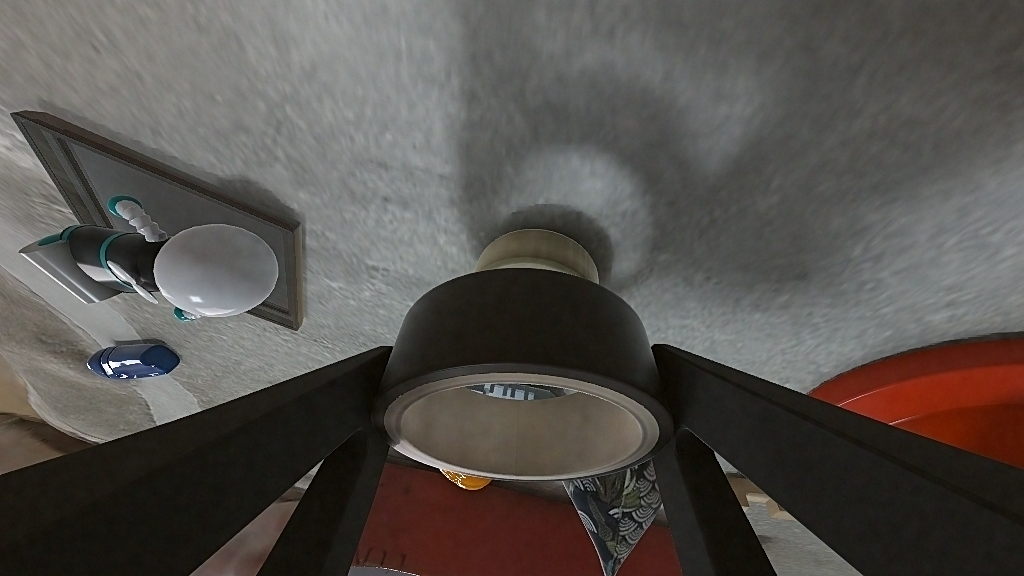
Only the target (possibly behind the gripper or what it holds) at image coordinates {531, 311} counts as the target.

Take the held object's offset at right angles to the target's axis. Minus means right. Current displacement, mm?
0.7 mm

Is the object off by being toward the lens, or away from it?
Toward the lens, 1.7 mm.

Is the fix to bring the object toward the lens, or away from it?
Away from the lens, 1.7 mm.

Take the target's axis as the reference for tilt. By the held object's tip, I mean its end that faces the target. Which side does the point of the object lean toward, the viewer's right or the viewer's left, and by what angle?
The viewer's left, 6°

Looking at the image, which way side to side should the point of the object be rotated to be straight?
Right
